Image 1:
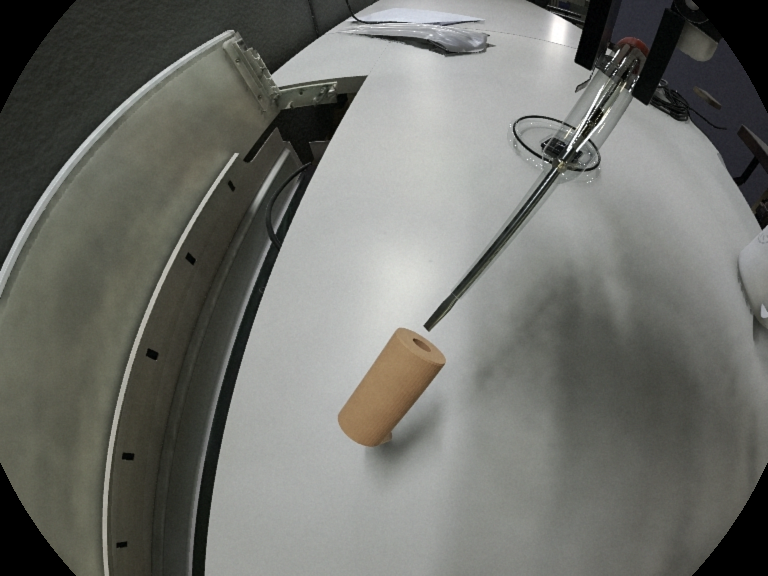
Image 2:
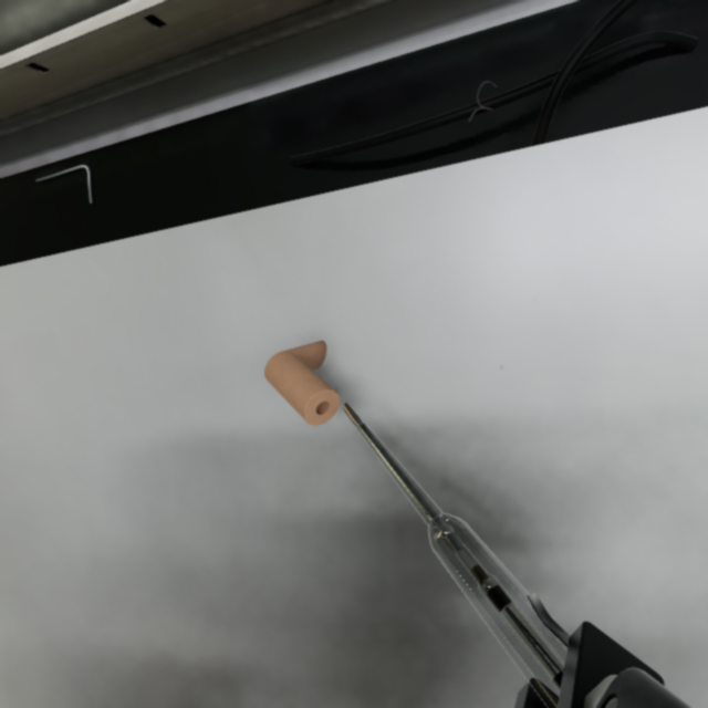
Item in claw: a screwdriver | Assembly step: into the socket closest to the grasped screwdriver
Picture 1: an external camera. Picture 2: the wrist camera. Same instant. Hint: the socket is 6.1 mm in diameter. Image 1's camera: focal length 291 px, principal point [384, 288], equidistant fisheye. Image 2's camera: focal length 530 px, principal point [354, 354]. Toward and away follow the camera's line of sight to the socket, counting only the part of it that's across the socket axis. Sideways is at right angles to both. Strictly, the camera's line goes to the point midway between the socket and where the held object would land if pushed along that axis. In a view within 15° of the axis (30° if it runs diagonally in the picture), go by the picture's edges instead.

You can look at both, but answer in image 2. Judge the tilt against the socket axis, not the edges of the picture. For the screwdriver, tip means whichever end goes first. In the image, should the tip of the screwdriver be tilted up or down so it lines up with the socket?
down
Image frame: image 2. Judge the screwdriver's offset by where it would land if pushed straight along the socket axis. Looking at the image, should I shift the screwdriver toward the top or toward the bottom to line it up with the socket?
Shift it toward the bottom of the image.
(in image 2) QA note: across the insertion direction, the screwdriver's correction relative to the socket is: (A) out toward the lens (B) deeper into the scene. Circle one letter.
A
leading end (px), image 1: [426, 328]
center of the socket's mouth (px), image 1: [421, 345]
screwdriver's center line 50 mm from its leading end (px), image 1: [532, 201]
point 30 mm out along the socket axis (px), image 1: [483, 253]
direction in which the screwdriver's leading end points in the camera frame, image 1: [-0.61, 0.75, 0.24]
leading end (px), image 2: [344, 405]
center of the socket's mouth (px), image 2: [322, 408]
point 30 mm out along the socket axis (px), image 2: [367, 451]
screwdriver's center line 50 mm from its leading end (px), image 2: [417, 496]
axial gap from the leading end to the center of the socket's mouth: 2.5 mm
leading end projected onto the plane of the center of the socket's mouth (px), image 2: [340, 401]
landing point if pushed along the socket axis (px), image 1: [421, 335]
